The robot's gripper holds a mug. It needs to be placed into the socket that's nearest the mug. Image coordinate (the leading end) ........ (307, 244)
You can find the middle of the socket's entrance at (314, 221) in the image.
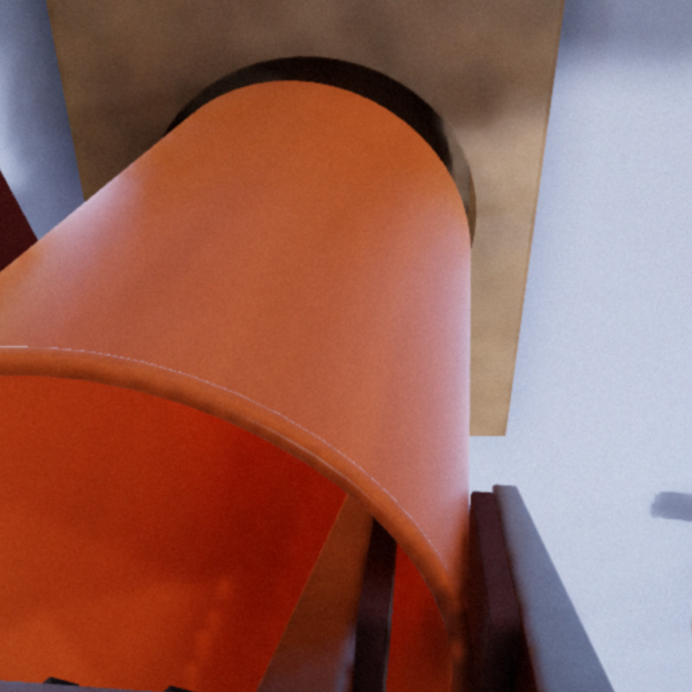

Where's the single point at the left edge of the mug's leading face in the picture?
(147, 217)
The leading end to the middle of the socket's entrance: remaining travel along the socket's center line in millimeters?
10.1 mm
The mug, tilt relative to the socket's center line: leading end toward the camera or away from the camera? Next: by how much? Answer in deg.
away, 1°
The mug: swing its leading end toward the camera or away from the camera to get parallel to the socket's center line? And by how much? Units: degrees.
toward, 1°
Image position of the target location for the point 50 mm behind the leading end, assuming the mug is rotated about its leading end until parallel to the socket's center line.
(297, 390)
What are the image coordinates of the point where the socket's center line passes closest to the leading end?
(312, 244)
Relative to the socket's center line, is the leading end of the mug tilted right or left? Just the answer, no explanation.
right
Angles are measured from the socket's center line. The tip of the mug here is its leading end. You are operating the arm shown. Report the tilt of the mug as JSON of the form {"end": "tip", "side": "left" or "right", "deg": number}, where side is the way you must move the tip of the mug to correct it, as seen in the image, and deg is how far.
{"end": "tip", "side": "left", "deg": 10}
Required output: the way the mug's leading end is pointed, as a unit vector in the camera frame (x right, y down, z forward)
[0.11, -0.58, 0.80]
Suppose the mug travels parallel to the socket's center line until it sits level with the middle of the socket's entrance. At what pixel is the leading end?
(309, 221)
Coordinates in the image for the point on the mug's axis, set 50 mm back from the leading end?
(245, 380)
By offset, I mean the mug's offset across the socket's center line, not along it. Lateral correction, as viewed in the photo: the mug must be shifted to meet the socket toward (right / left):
Right
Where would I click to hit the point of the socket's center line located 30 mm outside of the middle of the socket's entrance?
(309, 294)
